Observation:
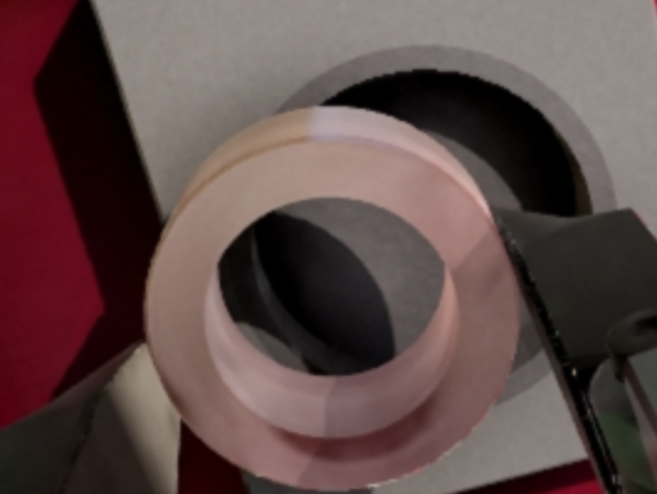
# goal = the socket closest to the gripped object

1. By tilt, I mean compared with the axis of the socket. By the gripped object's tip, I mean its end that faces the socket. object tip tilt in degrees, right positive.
2
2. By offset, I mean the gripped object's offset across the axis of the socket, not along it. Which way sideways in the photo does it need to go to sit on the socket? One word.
right
